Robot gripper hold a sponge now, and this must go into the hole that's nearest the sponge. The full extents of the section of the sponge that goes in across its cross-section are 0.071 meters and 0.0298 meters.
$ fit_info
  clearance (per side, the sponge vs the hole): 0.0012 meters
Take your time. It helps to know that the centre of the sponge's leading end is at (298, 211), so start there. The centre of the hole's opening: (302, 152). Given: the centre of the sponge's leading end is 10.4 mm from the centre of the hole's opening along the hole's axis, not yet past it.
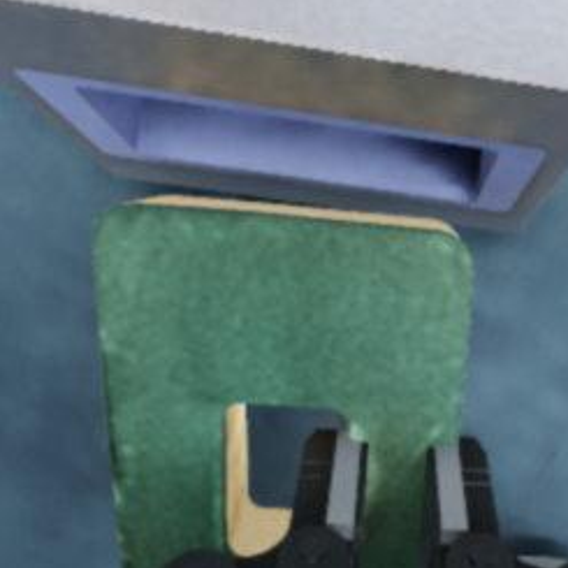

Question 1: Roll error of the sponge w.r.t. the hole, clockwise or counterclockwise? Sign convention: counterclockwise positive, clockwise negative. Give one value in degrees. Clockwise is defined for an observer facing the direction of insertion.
-1
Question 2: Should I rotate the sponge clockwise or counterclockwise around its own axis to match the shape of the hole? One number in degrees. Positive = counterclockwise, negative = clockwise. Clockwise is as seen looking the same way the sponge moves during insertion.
1
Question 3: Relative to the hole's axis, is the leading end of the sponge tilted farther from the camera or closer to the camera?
closer
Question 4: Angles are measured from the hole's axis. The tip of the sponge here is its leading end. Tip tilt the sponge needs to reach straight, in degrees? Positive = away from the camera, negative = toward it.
+18°
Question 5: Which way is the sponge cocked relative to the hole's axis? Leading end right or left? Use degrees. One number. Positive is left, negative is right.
5
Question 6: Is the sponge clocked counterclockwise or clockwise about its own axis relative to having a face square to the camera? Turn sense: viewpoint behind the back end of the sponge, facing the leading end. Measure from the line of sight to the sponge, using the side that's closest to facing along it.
counterclockwise
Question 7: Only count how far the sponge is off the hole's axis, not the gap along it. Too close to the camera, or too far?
Too far.
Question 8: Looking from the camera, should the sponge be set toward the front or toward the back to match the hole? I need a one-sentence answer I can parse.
It should be set toward the front.
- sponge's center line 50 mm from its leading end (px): (294, 439)
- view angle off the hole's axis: 72°
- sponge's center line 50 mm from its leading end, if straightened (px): (272, 456)
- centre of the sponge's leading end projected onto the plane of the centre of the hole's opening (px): (304, 159)
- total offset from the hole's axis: 3.4 mm
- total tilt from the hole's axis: 19°
